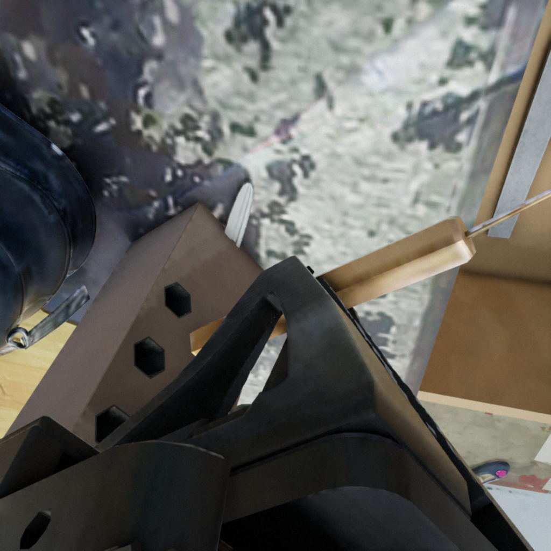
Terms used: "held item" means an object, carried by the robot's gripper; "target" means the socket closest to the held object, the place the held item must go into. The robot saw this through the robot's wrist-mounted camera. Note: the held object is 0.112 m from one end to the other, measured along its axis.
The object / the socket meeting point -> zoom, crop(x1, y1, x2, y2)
crop(110, 310, 240, 440)
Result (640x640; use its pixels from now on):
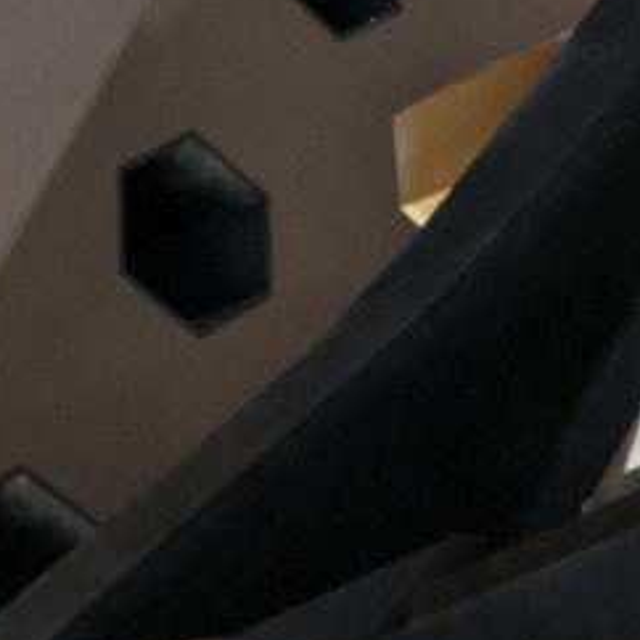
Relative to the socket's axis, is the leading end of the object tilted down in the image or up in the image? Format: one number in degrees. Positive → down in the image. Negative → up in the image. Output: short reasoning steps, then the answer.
Leading end at (446, 179)
10 mm back along its center line: (572, 126)
If it were straight, that would be at (570, 130)
The difference has a component of 3.3 px up in the image
At about 18.05 px/mm, that's 3.3 / 18.05 = 0.2 mm
Its back end leans asin(0.2 / 10) = 1° that way, so its leading end points down in the image
=> 1
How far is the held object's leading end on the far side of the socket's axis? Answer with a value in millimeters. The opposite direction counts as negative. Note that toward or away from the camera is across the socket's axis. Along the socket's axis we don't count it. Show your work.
Leading end at (446, 179), socket at (196, 233)
Gap along the axis ≈ 17.7 mm
Pushed straight in, it lands at (247, 258)
Its miss has a component of 38.0 px away from the camera
Scale that way ≈ 12.66 px/mm
Offset = 38.0 / 12.66 = 3.0 mm
=> 3.0
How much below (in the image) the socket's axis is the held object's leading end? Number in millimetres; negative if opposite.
2.6
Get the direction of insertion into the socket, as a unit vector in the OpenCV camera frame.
[-0.77, 0.35, 0.54]
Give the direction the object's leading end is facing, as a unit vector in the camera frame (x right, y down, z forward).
[-0.77, 0.37, 0.52]
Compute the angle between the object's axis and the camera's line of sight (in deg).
49°
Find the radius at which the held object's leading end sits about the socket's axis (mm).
4.0 mm
